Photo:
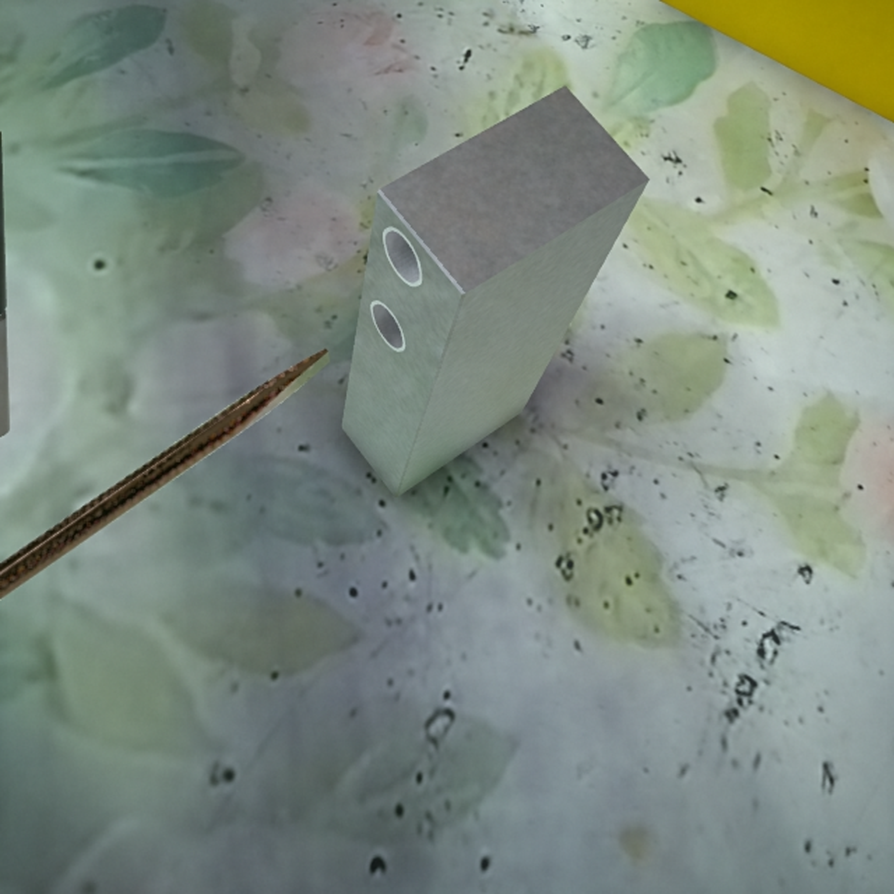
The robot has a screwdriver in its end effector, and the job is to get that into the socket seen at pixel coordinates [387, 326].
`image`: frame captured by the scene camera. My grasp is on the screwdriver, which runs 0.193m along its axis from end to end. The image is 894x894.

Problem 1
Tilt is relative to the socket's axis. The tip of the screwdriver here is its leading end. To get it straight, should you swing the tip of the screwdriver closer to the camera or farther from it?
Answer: farther
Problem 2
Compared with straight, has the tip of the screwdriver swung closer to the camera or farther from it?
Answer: closer
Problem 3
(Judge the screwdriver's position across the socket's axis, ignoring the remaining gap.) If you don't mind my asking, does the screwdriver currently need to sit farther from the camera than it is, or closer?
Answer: farther
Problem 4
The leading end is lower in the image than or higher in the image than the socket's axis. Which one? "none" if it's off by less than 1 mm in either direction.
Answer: Higher
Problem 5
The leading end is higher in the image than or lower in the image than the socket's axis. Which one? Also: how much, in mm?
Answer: Higher, 1.3 mm
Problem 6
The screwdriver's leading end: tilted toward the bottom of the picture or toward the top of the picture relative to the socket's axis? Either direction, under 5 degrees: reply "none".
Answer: none
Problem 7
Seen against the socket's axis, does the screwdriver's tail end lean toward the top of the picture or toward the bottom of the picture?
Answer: Down
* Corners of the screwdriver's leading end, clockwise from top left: (325, 347), (328, 351), (330, 362), (326, 358)
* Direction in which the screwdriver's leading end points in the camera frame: [0.78, -0.58, 0.22]
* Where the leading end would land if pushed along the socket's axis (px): (398, 312)
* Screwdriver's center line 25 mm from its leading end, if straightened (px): (212, 425)
